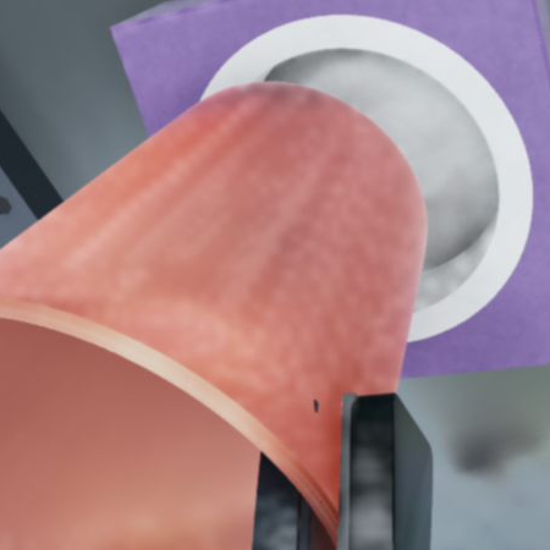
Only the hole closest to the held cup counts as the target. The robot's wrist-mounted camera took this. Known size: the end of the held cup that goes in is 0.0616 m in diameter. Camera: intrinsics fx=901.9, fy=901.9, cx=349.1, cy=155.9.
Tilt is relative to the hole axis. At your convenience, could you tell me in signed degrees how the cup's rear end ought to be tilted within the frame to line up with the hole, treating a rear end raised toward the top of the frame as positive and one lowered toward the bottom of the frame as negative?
+10.5°

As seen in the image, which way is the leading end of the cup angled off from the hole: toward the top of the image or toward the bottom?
top

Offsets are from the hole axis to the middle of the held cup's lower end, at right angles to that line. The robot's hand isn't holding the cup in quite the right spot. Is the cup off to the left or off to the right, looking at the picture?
It's off to the left.

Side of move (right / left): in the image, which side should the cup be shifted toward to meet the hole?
Right

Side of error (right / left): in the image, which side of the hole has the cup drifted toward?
Left

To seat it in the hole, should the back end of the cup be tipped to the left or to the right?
right
